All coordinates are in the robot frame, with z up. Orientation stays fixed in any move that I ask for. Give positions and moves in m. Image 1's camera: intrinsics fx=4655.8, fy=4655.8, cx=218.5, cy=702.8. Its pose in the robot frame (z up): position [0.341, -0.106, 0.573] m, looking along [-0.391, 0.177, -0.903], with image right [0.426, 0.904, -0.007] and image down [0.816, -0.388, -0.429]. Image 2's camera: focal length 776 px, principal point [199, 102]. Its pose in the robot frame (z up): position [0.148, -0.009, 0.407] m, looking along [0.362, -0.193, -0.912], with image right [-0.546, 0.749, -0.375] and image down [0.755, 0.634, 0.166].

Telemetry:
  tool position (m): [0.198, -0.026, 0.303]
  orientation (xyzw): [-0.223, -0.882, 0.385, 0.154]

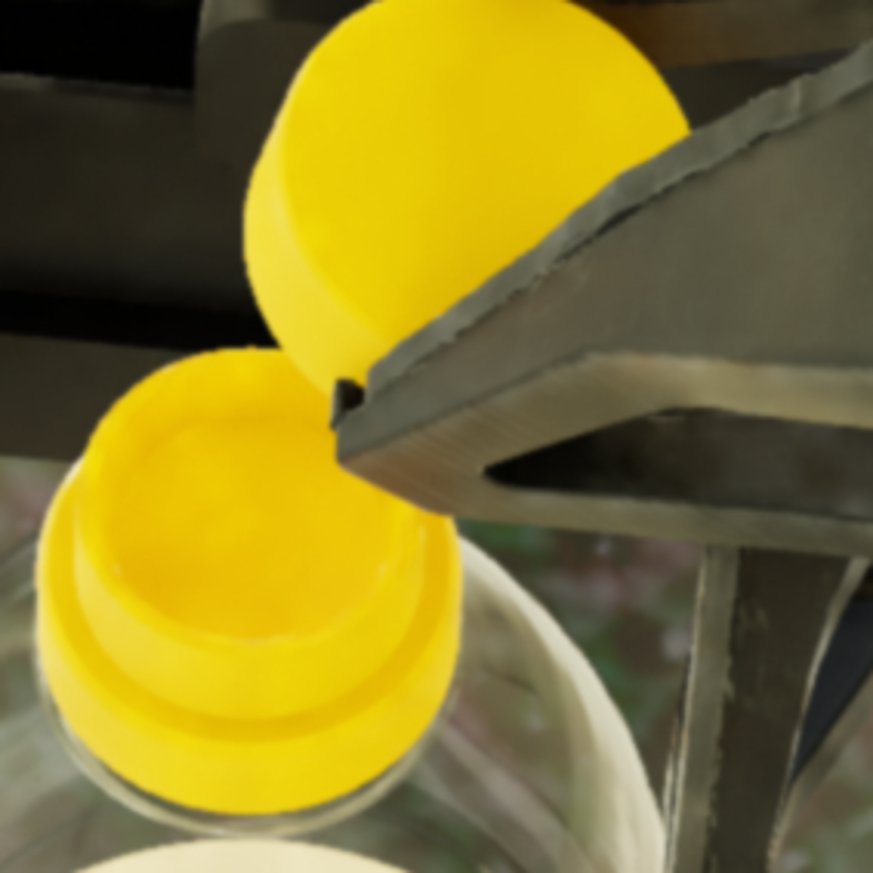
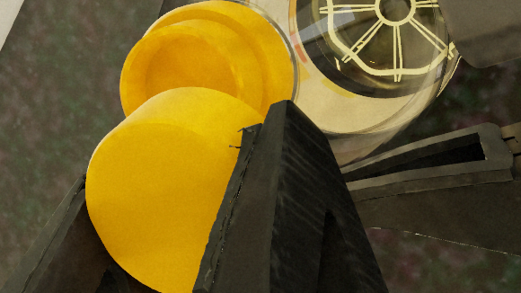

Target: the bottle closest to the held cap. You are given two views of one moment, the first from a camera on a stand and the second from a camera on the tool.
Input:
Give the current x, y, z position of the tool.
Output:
[0.198, -0.026, 0.303]

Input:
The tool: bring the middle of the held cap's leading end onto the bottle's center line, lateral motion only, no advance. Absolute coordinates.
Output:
[0.199, -0.042, 0.303]
